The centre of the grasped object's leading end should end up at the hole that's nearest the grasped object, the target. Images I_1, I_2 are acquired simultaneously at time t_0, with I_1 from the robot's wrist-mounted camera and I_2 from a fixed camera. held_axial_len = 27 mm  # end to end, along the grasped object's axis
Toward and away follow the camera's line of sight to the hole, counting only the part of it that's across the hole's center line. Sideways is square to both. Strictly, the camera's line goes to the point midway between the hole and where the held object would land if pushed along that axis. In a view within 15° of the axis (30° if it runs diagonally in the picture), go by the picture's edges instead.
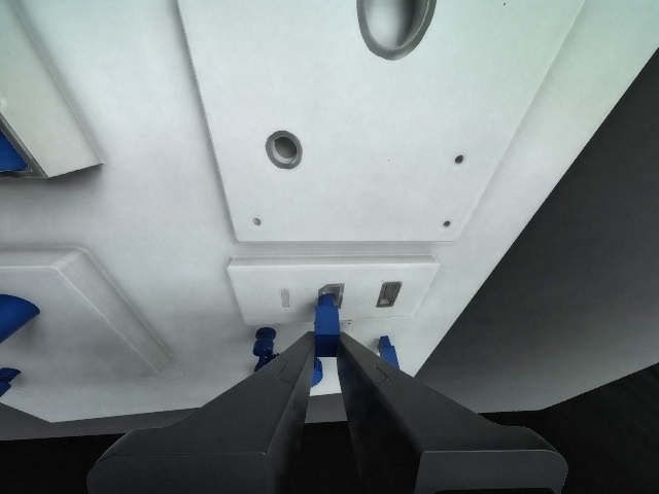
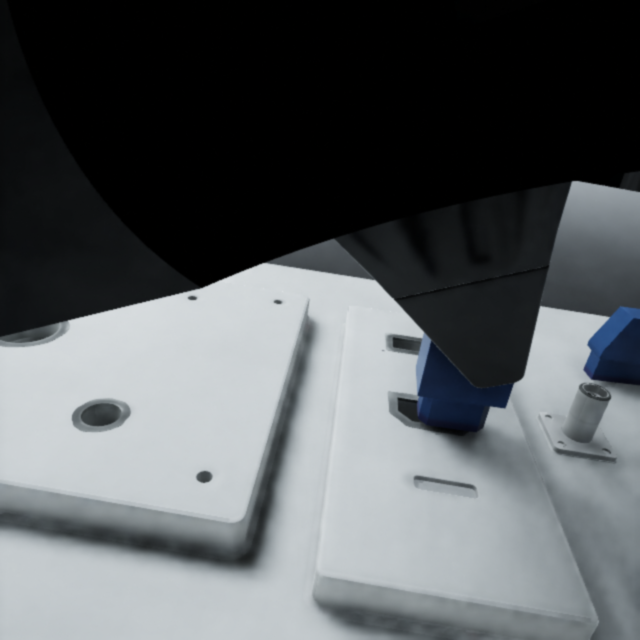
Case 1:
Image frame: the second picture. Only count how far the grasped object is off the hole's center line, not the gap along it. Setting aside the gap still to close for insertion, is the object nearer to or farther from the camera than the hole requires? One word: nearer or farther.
nearer
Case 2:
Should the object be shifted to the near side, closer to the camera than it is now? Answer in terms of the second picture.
No
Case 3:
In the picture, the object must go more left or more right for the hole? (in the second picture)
More left
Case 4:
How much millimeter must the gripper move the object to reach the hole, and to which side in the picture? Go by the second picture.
4.7 mm to the left
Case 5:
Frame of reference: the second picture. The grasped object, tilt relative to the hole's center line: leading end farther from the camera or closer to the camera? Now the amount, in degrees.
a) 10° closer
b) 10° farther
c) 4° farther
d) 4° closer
c
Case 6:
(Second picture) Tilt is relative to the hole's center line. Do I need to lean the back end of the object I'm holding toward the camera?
No.
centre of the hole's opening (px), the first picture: x=330, y=297
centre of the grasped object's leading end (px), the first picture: x=325, y=303
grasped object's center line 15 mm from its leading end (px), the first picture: x=325, y=325
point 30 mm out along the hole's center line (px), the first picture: x=337, y=346
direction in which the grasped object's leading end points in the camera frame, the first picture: [-0.04, -0.55, 0.83]
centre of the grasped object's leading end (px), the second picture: x=449, y=418
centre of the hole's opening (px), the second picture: x=432, y=413
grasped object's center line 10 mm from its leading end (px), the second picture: x=458, y=388
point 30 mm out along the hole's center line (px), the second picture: x=459, y=313
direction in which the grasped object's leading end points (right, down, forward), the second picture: [-0.09, 0.86, 0.51]
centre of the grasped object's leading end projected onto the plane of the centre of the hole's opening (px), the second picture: x=448, y=423
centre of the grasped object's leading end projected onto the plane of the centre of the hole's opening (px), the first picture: x=324, y=301
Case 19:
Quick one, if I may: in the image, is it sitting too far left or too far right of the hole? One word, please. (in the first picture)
left
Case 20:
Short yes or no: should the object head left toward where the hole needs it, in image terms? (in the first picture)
No
